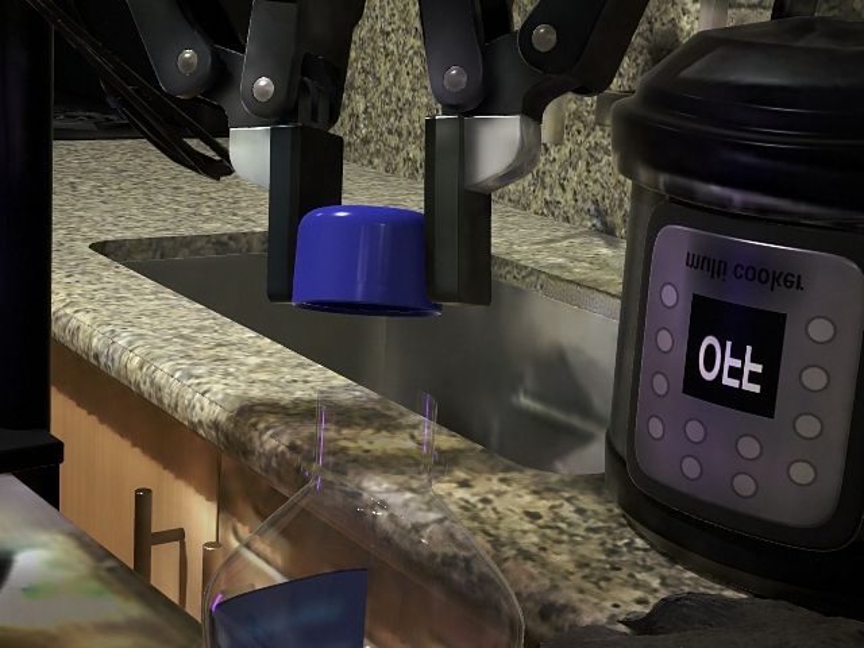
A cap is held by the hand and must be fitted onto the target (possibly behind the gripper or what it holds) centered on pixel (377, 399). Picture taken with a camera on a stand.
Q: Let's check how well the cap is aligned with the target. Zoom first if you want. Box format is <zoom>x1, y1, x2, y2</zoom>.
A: <zoom>220, 170, 580, 530</zoom>
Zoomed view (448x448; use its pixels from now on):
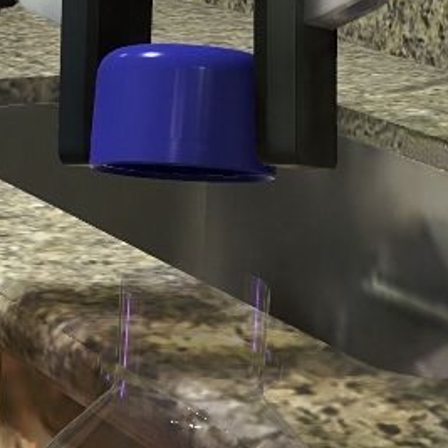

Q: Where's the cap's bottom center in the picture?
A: [183, 173]

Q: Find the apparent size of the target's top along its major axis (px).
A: 149

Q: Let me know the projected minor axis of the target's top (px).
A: 44

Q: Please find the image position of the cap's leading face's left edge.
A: [89, 168]

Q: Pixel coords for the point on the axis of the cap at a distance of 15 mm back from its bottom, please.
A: [188, 84]

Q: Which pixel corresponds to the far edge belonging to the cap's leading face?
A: [183, 181]

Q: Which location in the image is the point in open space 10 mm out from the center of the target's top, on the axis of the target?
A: [198, 228]

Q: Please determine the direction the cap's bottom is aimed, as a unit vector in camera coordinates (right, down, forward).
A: [-0.05, 1.00, -0.07]

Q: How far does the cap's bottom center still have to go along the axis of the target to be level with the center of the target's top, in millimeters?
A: 19.2 mm

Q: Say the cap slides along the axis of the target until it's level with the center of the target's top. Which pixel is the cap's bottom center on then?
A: [177, 283]

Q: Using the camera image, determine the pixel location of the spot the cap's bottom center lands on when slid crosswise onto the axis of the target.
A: [201, 175]

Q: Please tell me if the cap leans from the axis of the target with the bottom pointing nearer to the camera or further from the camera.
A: Nearer

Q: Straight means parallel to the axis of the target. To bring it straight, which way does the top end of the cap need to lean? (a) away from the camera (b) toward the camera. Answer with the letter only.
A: b
